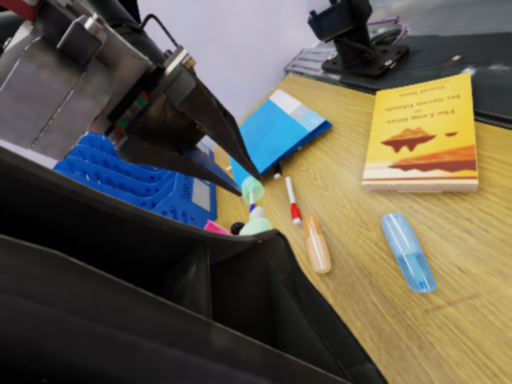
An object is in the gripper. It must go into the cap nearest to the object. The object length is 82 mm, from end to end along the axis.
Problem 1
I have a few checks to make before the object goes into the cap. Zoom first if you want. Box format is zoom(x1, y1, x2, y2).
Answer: zoom(210, 150, 310, 250)
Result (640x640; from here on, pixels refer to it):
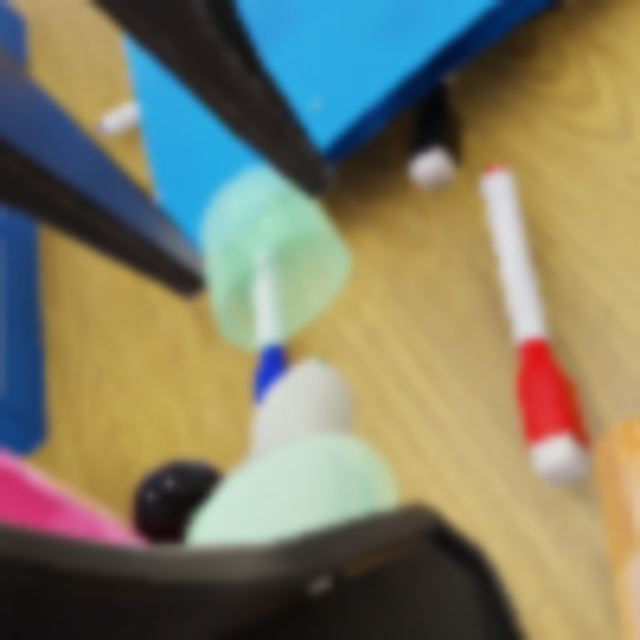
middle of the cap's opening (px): [283, 292]
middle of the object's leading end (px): [311, 364]
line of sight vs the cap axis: 30°
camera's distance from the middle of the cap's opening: 19.8 cm
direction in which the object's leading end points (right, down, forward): [0.08, -0.41, 0.91]
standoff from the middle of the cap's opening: 36.1 mm
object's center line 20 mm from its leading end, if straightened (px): [345, 451]
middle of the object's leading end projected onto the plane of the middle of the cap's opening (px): [265, 247]
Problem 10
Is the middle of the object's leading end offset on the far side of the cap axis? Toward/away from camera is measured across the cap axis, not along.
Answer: no
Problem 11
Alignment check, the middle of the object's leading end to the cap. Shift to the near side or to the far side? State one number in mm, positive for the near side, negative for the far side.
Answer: -8.9
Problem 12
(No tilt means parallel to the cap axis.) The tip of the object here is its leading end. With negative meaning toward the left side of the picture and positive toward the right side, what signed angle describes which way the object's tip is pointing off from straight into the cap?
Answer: +14°
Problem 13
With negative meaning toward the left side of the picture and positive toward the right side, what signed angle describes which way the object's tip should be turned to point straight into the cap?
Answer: -14°
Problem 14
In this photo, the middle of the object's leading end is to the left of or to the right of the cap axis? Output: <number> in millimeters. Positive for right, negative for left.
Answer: -0.1
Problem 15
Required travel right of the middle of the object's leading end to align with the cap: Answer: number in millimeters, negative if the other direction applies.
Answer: 0.1
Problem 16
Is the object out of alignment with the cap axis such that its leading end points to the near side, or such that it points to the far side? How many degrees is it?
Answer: 8° to the far side
